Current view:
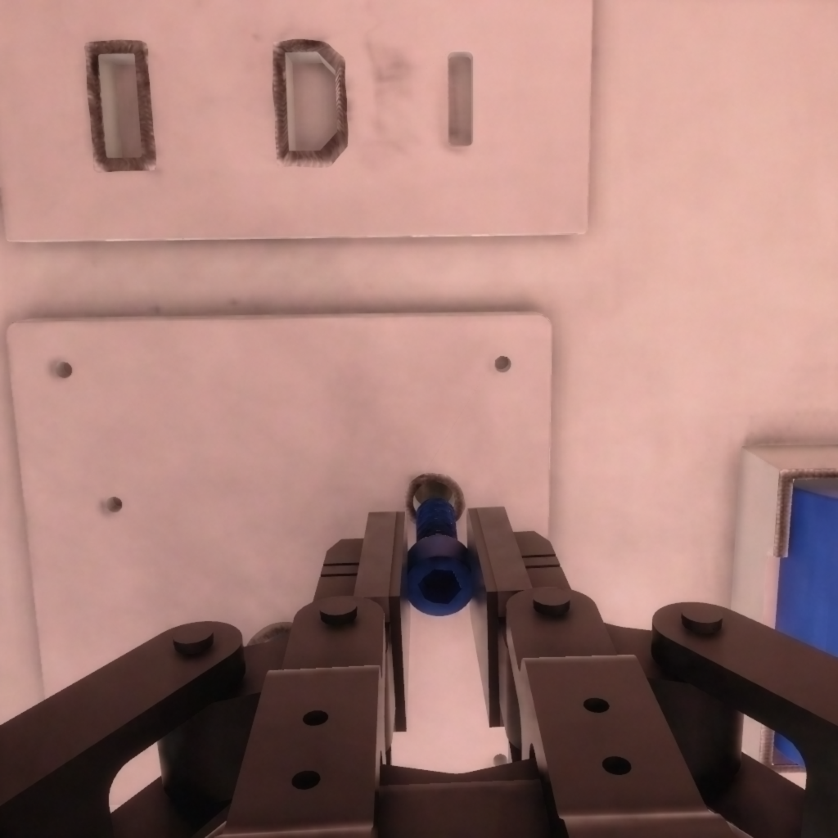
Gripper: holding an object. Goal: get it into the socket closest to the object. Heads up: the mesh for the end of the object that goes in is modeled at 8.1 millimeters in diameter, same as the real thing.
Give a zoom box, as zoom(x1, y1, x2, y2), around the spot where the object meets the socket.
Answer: zoom(350, 460, 490, 600)
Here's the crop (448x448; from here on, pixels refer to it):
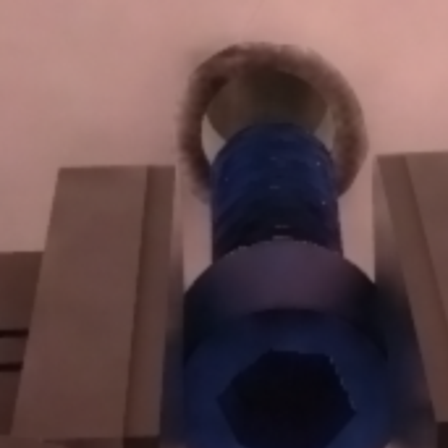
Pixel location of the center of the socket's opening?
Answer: x=268, y=134
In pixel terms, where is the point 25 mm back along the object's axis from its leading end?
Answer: x=284, y=378
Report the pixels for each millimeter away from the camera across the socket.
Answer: 14.6
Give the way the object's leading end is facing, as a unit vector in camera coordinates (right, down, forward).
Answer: [-0.01, -0.35, 0.93]
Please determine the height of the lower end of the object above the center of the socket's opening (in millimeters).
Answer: 3 mm
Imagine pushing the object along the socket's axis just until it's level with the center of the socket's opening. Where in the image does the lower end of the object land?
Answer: x=271, y=163
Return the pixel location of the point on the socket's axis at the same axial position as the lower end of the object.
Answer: x=269, y=145
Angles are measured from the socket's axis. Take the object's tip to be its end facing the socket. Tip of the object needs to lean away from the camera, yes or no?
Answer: Yes
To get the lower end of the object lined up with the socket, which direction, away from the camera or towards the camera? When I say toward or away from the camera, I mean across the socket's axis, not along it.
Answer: Towards
